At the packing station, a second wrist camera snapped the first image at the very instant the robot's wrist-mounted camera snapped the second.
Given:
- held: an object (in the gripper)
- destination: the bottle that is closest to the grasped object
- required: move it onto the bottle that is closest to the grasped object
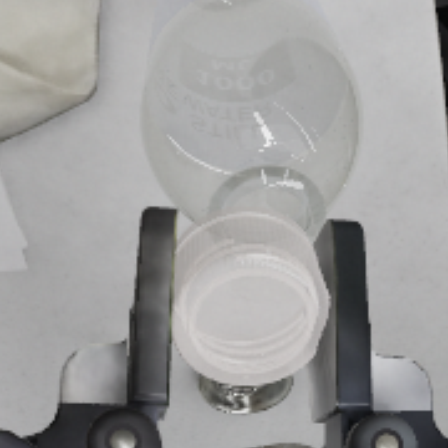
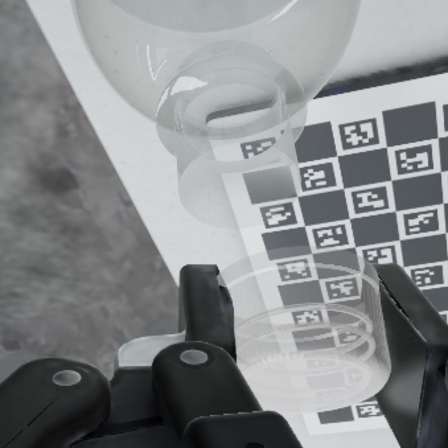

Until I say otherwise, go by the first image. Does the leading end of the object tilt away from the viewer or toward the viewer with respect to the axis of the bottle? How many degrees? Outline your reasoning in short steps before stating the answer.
Leading end at (242,273)
10 mm back along its center line: (247,299)
If it were straight, that would be at (245,306)
The difference has a component of 6.6 px toward the viewer
At about 3.73 px/mm, that's 6.6 / 3.73 = 1.8 mm
Its rear end leans asin(1.8 / 10) = 10° that way, so its leading end points away from the viewer
So: Away, 10°
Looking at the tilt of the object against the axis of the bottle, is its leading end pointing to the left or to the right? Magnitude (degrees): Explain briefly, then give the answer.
Leading end at (242,273)
10 mm back along its center line: (247,299)
If it were straight, that would be at (245,306)
The difference has a component of 2.4 px to the right
At about 5.14 px/mm, that's 2.4 / 5.14 = 0.5 mm
Its rear end leans asin(0.5 / 10) = 3° that way, so its leading end points to the left
So: Left, 3°
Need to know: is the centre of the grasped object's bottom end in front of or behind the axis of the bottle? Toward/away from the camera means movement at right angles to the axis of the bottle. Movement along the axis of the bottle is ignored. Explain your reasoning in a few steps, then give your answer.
The first image: leading end at (242,273), bottle at (267,221)
The second image: leading end at (293,287), bottle at (231,123)
Let g be the gap along the axis, d the offset away from the first image's camera, and s the offset to the right in the first image
s ≈ -7.0 mm
In the first image it looks 9.8 mm out along the axis: 0.6 g + 0.8 d + 0.03 s = 9.8
In the second image it looks 32.0 mm out along the axis: 0.66 g - 0.75 d + 0.04 s = 32.0
Solving: g = 34.1 mm, d = -13.0 mm
So: In front
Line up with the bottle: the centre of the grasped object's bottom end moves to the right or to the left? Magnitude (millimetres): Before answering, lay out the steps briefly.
Leading end at (242,273), bottle at (267,221)
Gap along the axis ≈ 34.2 mm
Pushed straight on, it lands at (234,183)
Its miss has a component of 28.0 px to the left
Scale that way ≈ 3.98 px/mm
Offset = 28.0 / 3.98 = 7.0 mm
So: Right, 7.0 mm
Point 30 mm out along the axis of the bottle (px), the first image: (279,301)
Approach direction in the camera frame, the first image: [-0.07, -0.54, 0.84]
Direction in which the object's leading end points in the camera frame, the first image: [-0.09, -0.37, 0.92]
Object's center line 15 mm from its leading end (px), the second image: (301,362)
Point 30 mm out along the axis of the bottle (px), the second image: (244,232)
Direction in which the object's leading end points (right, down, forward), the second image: [0.00, -0.85, 0.53]
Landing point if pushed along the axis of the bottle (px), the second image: (273,162)
